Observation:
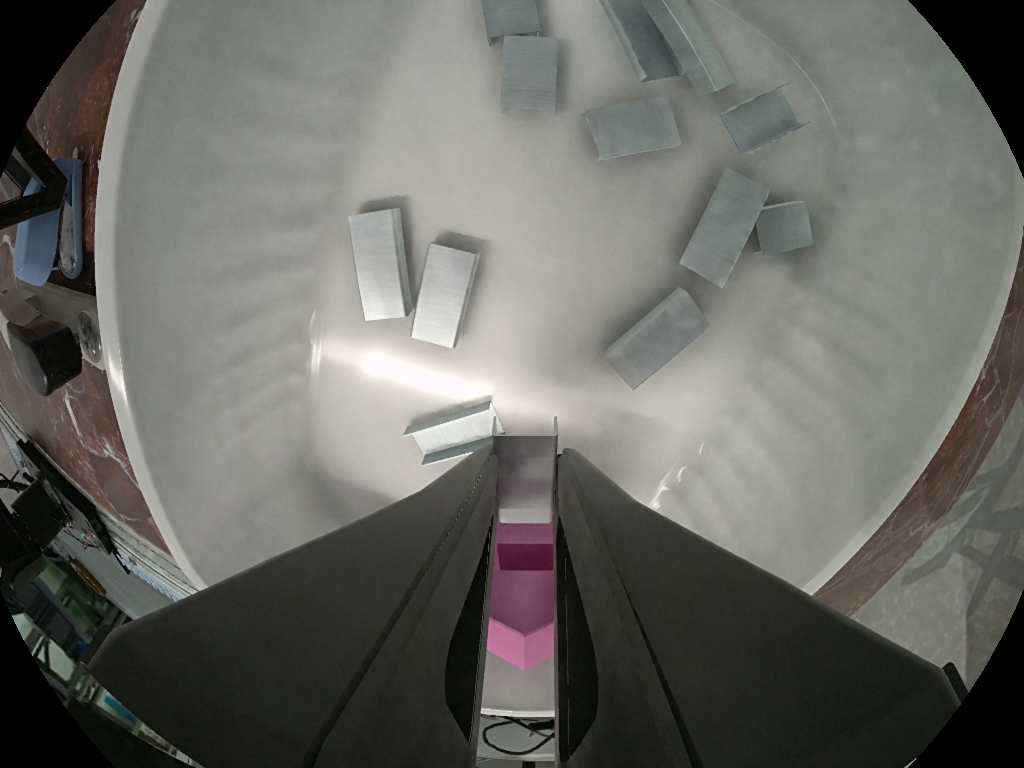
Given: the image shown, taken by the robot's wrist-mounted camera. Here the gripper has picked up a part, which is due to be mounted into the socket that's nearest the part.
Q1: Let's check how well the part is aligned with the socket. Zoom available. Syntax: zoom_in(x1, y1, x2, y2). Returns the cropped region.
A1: zoom_in(400, 350, 670, 620)
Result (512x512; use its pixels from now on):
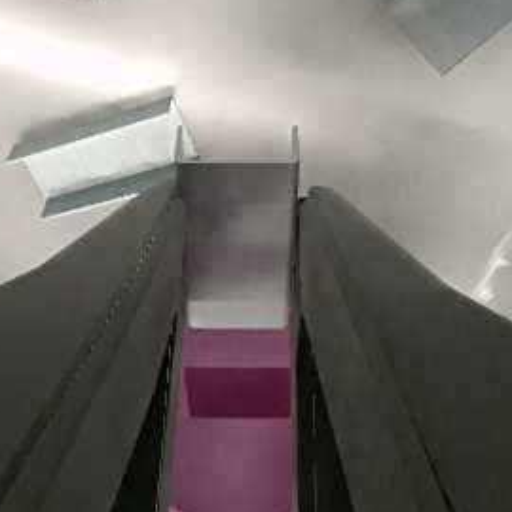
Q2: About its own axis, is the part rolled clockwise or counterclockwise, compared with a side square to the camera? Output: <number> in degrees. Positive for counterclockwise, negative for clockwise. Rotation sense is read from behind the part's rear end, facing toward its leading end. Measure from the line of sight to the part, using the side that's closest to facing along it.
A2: -1
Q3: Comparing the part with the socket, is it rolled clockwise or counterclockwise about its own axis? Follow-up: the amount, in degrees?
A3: 0 degrees
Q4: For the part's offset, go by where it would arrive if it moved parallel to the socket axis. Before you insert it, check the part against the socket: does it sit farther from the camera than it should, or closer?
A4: Farther
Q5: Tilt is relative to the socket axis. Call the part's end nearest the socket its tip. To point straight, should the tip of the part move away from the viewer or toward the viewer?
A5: toward
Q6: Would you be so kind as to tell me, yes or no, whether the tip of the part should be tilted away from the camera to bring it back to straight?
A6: No
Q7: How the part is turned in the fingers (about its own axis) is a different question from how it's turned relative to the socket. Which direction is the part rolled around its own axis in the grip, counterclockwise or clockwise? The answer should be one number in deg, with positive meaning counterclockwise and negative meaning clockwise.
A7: 1
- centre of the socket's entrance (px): [239, 392]
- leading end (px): [238, 310]
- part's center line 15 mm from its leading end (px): [238, 233]
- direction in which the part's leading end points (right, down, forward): [0.03, 0.83, 0.55]
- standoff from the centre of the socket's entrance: 15 mm
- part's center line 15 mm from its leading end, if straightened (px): [237, 223]
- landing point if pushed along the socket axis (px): [238, 380]
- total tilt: 7 degrees
